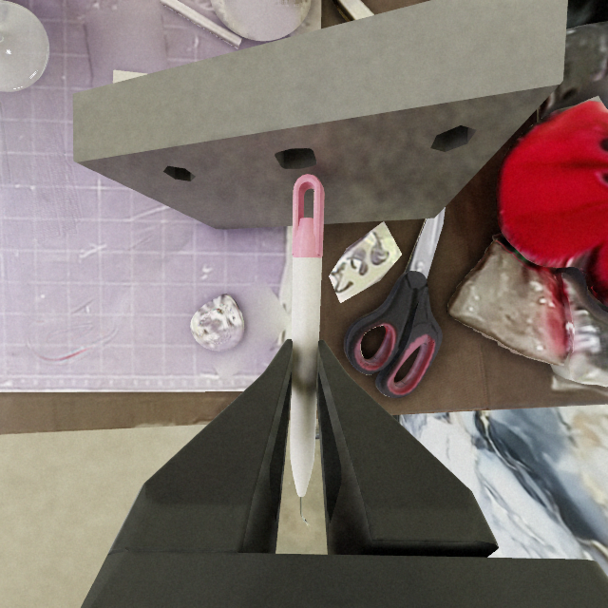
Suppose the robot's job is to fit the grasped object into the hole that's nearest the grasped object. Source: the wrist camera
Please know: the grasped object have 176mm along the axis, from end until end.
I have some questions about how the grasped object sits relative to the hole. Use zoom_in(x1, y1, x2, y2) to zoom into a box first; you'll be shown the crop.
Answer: zoom_in(210, 130, 390, 310)
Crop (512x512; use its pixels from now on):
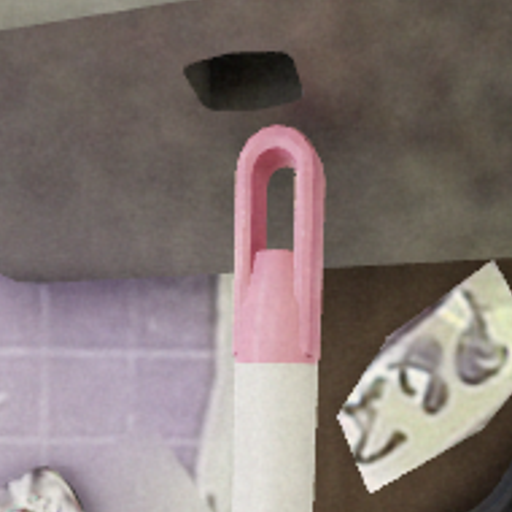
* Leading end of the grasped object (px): (282, 132)

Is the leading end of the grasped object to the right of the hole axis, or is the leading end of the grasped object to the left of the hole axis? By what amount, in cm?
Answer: Right, 0.54 cm

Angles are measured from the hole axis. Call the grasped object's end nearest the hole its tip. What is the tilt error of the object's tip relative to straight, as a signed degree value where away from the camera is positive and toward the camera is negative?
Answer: -8.1°

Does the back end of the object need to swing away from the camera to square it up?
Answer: No
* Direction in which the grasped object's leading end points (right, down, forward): [0.02, -0.98, -0.17]

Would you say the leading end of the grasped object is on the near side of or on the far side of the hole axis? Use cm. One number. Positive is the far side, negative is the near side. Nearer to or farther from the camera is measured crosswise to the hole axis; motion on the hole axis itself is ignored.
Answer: 0.61
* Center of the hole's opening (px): (245, 83)
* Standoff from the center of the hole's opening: 0.32 cm
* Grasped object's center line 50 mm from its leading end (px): (273, 473)
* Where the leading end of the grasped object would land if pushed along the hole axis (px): (282, 109)
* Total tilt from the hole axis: 8.1°
